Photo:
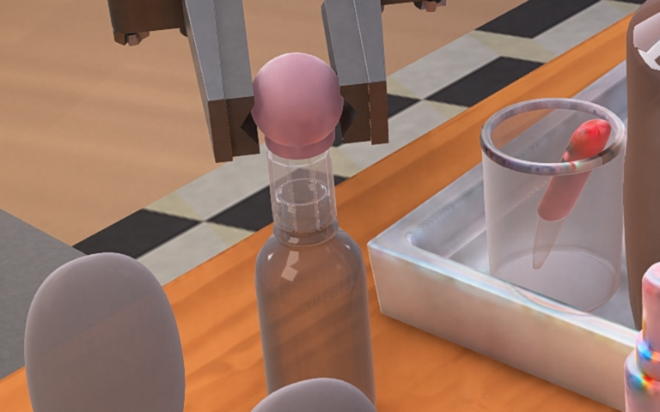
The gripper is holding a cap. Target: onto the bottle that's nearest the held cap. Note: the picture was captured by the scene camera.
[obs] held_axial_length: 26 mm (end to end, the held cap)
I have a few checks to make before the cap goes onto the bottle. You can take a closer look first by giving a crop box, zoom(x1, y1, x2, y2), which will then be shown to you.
zoom(180, 40, 390, 250)
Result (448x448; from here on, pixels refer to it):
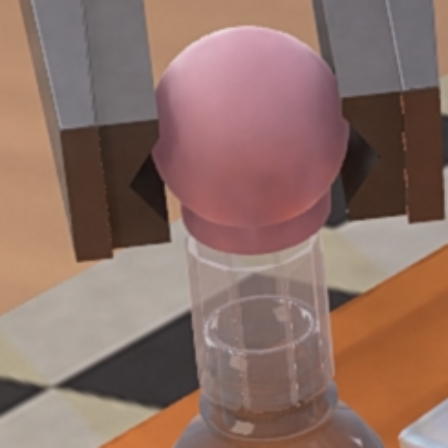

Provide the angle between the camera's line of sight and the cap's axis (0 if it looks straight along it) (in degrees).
53°

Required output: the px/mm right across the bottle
7.8

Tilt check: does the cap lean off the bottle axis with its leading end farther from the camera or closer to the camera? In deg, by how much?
farther, 8°

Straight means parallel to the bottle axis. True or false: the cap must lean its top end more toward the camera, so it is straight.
False

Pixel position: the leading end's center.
(256, 209)

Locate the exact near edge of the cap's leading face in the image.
(260, 255)

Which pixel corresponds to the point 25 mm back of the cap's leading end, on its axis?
(241, 49)

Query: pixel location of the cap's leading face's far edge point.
(252, 165)

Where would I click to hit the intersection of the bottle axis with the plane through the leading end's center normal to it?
(250, 210)

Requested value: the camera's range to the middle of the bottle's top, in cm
52.4 cm

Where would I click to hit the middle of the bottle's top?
(253, 238)

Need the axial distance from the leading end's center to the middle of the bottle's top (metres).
0.0040 m

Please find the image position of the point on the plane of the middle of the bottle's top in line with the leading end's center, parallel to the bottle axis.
(259, 237)

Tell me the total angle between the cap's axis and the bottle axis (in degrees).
8°
